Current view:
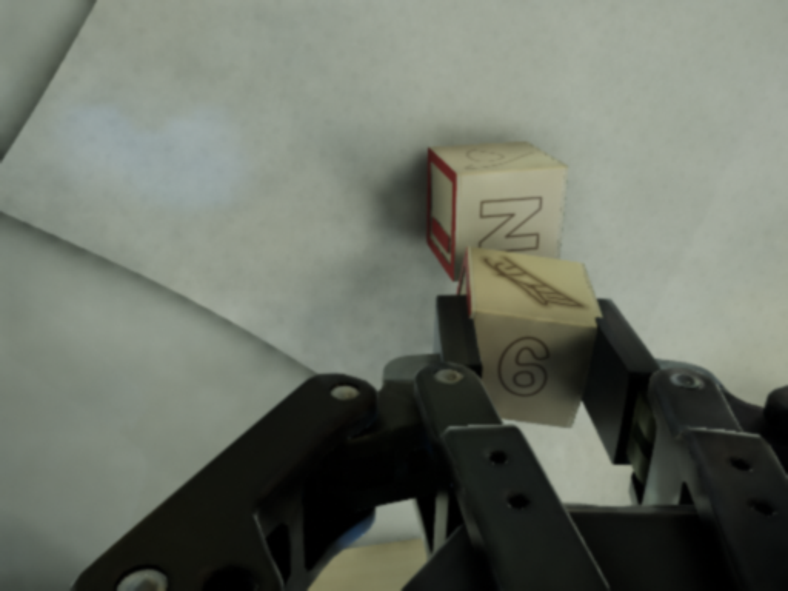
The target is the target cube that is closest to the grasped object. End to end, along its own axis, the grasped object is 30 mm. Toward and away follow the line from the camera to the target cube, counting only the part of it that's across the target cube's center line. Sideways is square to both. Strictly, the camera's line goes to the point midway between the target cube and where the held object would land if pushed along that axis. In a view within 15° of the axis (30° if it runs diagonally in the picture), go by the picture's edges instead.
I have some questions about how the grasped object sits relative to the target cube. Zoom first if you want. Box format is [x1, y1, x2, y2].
[240, 110, 670, 540]
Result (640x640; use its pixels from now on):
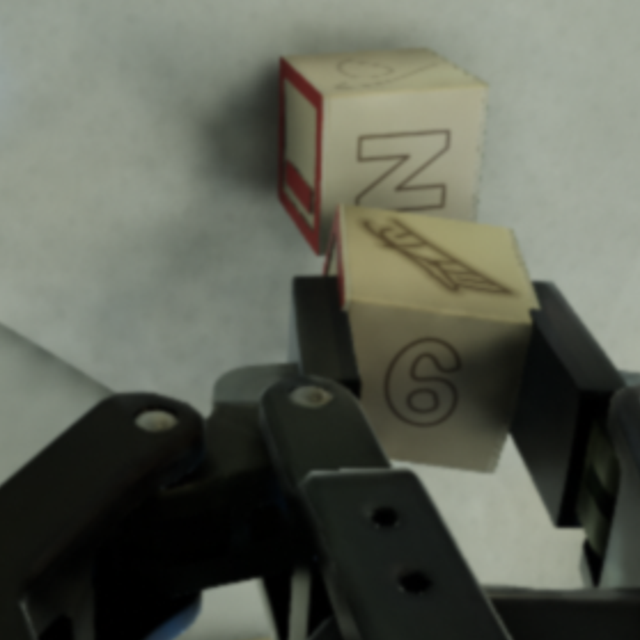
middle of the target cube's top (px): x=402, y=173
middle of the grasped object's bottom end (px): x=405, y=287
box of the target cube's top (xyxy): [317, 84, 490, 258]
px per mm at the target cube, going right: 5.8
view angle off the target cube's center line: 29°
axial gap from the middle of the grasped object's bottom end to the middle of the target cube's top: 8 mm
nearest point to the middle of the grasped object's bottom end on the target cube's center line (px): x=417, y=187
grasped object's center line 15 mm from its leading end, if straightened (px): x=437, y=326
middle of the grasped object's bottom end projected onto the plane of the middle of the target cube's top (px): x=390, y=269
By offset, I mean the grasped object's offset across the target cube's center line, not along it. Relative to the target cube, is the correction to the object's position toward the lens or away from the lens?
Toward the lens
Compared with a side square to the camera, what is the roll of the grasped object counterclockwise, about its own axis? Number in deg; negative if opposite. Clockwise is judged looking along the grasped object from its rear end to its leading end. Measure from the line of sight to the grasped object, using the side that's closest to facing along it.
-20
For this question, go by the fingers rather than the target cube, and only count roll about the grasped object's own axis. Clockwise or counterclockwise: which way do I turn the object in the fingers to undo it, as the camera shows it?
counterclockwise
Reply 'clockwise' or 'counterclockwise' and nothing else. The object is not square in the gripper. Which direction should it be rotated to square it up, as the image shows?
counterclockwise
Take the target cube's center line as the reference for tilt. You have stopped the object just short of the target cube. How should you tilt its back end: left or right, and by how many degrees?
Right, 15°
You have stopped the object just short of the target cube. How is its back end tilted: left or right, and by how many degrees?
Left, 15°
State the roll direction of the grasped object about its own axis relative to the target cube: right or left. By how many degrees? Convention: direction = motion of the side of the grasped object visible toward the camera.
right, 8°
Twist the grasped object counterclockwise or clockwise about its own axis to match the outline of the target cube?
counterclockwise
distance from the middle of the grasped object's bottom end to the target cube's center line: 19 mm
